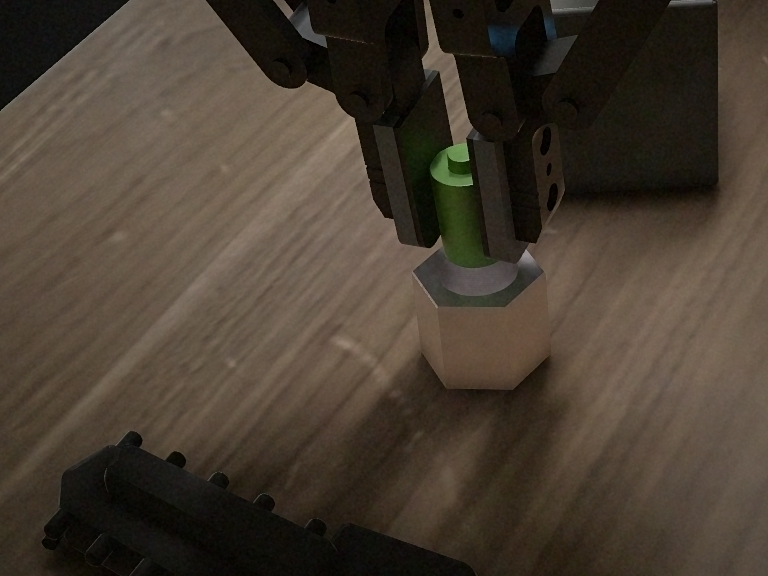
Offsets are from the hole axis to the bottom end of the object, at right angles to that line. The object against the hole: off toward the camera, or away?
away

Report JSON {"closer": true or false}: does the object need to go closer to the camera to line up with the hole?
{"closer": true}

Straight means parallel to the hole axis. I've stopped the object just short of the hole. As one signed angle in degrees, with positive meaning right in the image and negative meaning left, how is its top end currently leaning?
-3°

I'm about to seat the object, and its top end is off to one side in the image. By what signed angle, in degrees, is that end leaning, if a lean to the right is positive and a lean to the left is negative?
-3°

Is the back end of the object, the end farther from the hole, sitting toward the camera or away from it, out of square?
Toward the camera

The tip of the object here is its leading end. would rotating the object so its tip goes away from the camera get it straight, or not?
no
